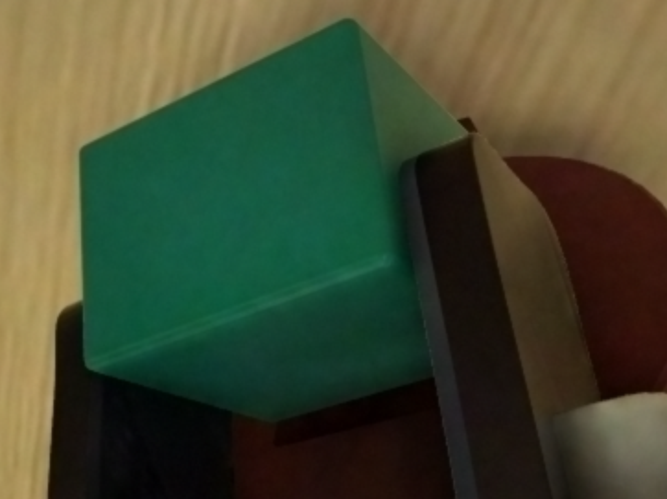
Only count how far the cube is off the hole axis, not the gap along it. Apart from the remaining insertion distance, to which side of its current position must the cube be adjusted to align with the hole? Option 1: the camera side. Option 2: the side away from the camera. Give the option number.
2
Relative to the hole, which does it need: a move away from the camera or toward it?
away
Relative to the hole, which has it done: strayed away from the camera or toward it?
toward
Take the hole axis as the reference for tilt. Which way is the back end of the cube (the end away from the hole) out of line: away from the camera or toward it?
Toward it
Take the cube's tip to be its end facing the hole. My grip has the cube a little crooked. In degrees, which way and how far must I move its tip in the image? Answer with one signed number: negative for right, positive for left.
14.2°
